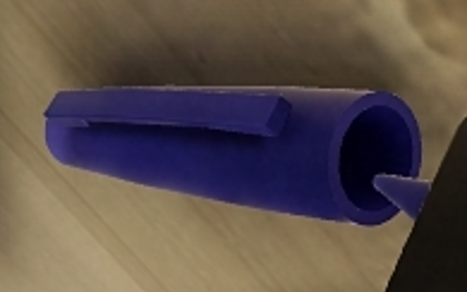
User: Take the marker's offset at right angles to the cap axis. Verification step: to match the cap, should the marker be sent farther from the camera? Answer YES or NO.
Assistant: YES
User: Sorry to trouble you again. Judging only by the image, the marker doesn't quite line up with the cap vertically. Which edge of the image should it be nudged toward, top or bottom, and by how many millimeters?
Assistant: Top, 1.7 mm
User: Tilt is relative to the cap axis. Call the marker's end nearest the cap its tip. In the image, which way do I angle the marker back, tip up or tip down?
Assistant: Tip down
